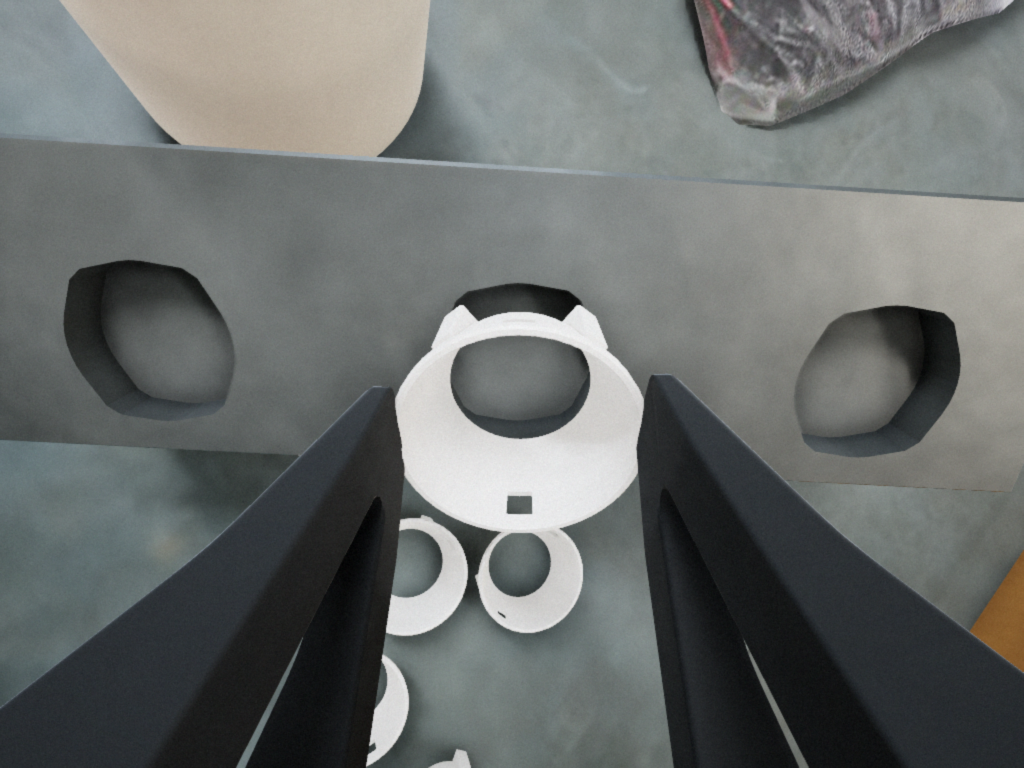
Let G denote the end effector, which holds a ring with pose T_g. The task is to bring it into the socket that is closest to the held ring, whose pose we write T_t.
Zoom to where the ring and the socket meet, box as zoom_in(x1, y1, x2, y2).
zoom_in(320, 150, 730, 560)
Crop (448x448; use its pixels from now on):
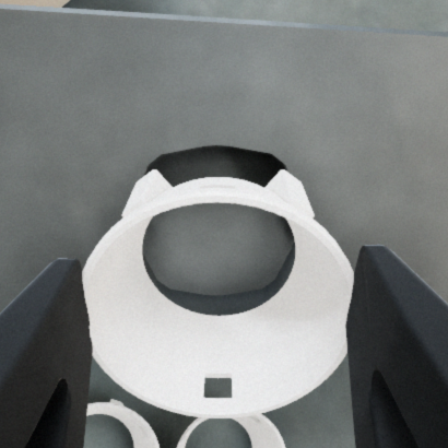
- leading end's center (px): (218, 254)
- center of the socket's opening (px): (216, 235)
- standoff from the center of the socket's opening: 19.3 mm
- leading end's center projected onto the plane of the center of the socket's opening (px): (217, 220)
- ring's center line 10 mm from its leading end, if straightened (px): (219, 278)

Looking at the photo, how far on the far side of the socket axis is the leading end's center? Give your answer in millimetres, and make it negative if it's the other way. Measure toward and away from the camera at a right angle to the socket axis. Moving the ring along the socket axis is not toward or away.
-3.0

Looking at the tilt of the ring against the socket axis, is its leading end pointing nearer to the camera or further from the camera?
nearer
